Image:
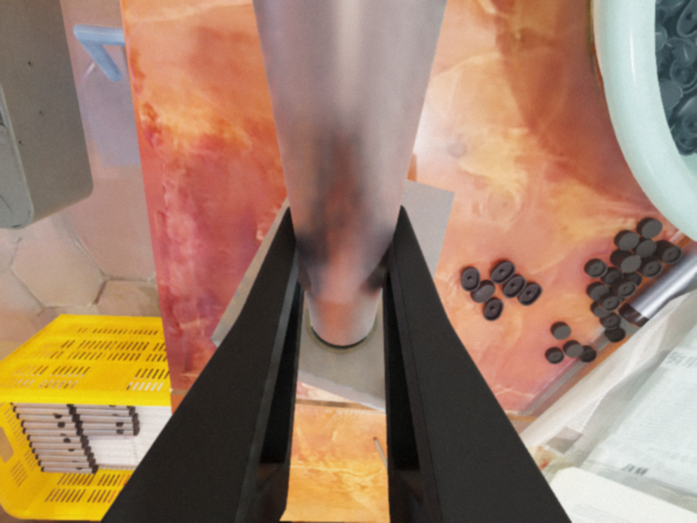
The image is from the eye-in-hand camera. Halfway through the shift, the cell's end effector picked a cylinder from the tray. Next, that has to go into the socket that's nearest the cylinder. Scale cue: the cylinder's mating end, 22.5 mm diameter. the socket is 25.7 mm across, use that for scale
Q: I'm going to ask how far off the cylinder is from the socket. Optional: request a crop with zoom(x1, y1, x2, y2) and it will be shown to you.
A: zoom(190, 80, 530, 420)
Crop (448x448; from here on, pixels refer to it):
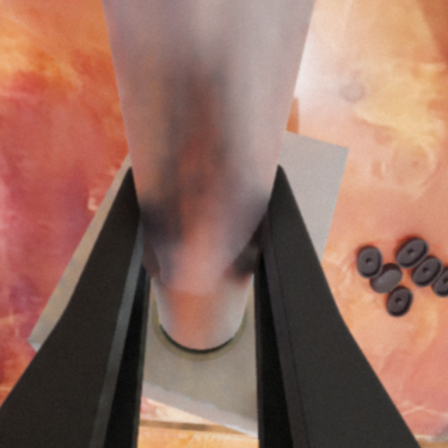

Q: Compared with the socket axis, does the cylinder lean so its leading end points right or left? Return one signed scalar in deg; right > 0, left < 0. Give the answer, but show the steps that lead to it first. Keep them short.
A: Leading end at x=201, y=307
50 mm back along its center line: x=203, y=202
If it were straight, that would be at x=210, y=202
The difference has a component of 7.2 px left
At about 5.65 px/mm, that's 7.2 / 5.65 = 1.3 mm
Its rear end leans asin(1.3 / 50) = 1° that way, so its leading end points right
=> +1

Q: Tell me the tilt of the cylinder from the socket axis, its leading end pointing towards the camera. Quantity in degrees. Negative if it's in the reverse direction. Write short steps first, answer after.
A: Leading end at x=201, y=307
50 mm back along its center line: x=203, y=202
If it were straight, that would be at x=210, y=202
The difference has a component of 0.1 px farther from the camera
At about 4.71 px/mm, that's 0.1 / 4.71 = 0.0 mm
Its rear end leans asin(0.0 / 50) = 0° that way
=> 0

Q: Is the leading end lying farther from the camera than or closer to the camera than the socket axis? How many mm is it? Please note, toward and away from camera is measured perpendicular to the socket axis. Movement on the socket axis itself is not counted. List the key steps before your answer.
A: Leading end at x=201, y=307, socket at x=199, y=313
Gap along the axis ≈ 24.7 mm
Pushed straight in, it lands at x=198, y=337
Its miss has a component of 23.6 px closer to the camera
Scale that way ≈ 3.07 px/mm
Offset = 23.6 / 3.07 = 7.7 mm
=> 7.7 mm closer
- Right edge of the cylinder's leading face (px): x=243, y=311
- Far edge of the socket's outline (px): x=202, y=276
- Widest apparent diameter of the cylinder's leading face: 85 px
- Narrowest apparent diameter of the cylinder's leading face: 80 px
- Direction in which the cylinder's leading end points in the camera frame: [-0.02, 0.49, 0.87]
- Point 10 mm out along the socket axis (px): x=200, y=301
